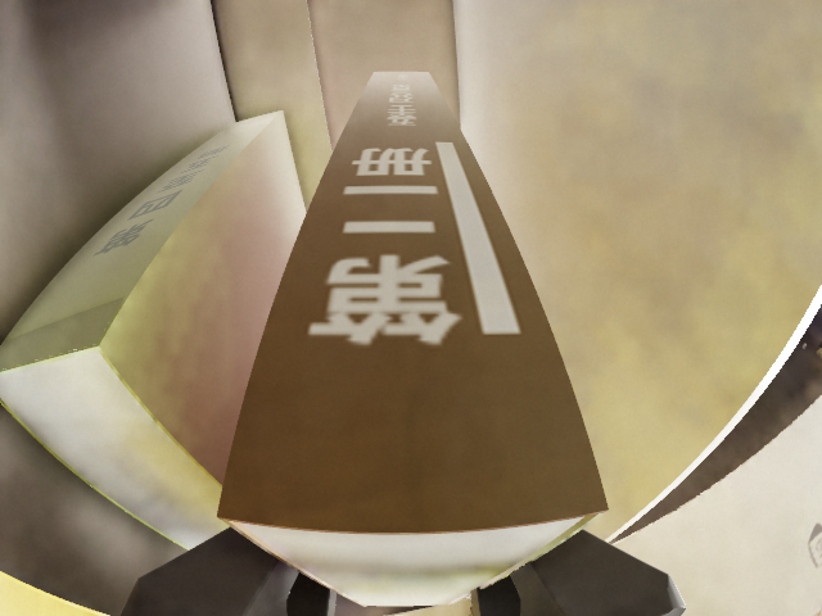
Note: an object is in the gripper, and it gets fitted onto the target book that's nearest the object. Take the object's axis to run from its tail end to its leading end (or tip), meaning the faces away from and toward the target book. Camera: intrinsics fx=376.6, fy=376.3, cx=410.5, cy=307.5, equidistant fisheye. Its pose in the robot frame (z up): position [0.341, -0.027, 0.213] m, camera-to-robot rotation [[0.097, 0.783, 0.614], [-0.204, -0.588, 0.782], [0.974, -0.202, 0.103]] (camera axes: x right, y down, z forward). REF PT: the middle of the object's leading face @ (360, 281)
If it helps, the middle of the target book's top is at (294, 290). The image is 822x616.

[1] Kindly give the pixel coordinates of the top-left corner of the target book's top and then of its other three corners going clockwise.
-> (283, 108), (324, 283), (354, 592), (98, 343)

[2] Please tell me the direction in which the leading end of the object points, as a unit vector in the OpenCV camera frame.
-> [-1.00, 0.01, -0.03]

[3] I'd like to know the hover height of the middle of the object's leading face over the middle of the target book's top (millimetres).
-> 36.8

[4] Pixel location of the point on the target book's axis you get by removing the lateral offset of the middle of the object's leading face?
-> (360, 277)

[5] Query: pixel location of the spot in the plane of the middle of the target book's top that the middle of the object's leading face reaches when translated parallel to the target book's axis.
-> (285, 297)

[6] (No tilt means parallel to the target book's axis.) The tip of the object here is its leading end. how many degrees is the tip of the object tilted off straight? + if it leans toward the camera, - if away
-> -5°

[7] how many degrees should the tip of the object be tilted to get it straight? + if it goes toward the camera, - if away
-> +5°

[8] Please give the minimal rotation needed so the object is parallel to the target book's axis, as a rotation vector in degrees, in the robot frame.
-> [-10, -6, 0]

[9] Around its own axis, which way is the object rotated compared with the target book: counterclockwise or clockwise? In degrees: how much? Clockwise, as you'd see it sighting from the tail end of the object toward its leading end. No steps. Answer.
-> 6° counterclockwise

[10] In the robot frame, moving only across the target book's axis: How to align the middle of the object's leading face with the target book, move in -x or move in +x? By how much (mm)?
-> 11.8 mm +x

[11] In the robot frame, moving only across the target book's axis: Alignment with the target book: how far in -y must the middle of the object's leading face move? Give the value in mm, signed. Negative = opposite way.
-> -22.7

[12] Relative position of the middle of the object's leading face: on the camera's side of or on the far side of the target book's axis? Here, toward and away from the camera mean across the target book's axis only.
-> Camera's side

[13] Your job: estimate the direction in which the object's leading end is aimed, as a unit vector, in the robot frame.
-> [-0.11, 0.17, -0.98]

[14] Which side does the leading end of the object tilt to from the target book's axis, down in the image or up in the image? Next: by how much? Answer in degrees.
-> 11° up

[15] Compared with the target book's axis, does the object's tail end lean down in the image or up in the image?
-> Down
